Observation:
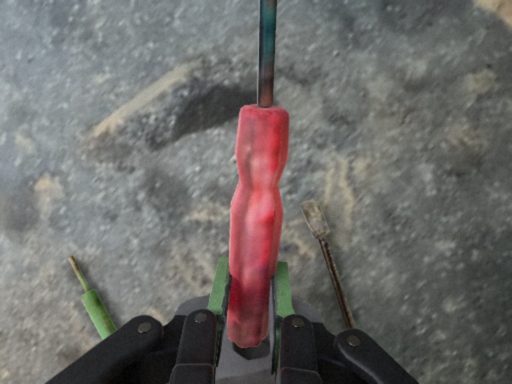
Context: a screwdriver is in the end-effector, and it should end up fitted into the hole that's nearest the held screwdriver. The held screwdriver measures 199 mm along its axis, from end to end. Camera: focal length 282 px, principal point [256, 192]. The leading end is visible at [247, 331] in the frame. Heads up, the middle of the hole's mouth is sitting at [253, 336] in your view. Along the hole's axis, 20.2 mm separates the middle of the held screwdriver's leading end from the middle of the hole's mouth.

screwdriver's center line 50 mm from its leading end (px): [251, 262]
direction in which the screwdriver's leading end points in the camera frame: [-0.06, 0.90, 0.44]
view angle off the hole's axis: 33.9 degrees
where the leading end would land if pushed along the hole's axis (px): [250, 352]
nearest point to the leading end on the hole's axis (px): [251, 315]

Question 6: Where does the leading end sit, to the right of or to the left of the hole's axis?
left

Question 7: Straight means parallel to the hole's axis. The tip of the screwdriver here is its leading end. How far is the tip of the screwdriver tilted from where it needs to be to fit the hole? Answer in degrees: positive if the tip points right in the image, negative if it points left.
-8.3°

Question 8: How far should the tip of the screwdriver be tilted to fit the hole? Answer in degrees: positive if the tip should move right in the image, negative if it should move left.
+8.3°

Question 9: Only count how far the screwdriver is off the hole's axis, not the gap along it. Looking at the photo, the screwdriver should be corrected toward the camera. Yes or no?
No

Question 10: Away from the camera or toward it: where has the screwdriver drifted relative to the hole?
Toward it

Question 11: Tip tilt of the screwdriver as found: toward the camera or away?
As found, the tip is tilted 1.9° toward the camera.

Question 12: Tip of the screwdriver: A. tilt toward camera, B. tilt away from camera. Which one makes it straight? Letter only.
B
